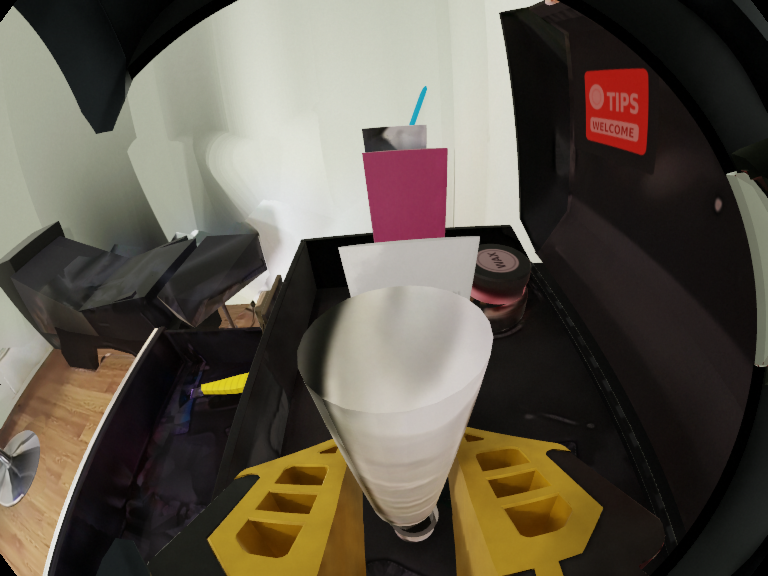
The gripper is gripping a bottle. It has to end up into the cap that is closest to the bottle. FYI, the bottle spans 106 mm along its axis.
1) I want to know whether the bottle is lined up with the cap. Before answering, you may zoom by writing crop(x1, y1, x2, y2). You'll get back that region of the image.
crop(350, 430, 470, 550)
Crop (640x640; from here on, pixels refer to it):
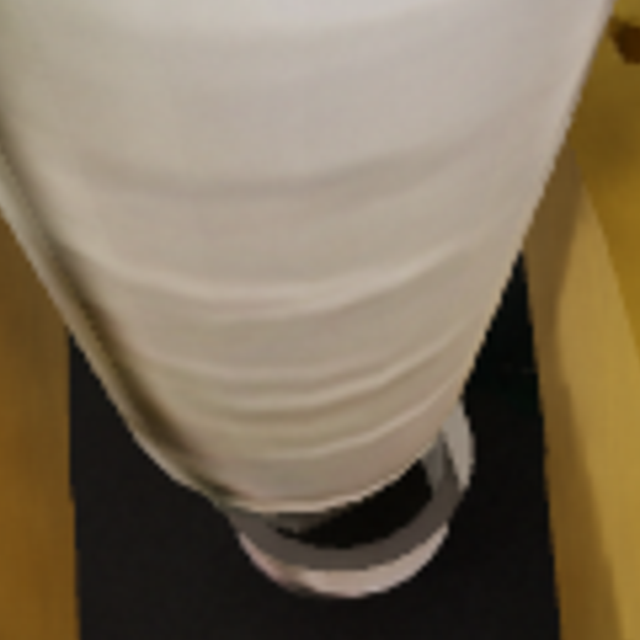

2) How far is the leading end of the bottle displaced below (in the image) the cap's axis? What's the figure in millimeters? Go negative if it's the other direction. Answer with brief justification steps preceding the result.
Leading end at (289, 433), cap at (339, 453)
Gap along the axis ≈ 19.2 mm
Pushed straight in, it lands at (295, 482)
Its miss has a component of 26.7 px toward the bottom of the picture
Scale that way ≈ 10.07 px/mm
Offset = 26.7 / 10.07 = 2.7 mm
So: 2.7

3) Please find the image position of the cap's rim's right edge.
(445, 446)

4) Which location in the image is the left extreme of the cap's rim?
(233, 458)

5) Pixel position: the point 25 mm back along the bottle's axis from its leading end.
(285, 345)

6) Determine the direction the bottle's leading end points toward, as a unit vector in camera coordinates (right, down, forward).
[0.06, 0.81, 0.58]

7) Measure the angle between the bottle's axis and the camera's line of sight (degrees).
15°
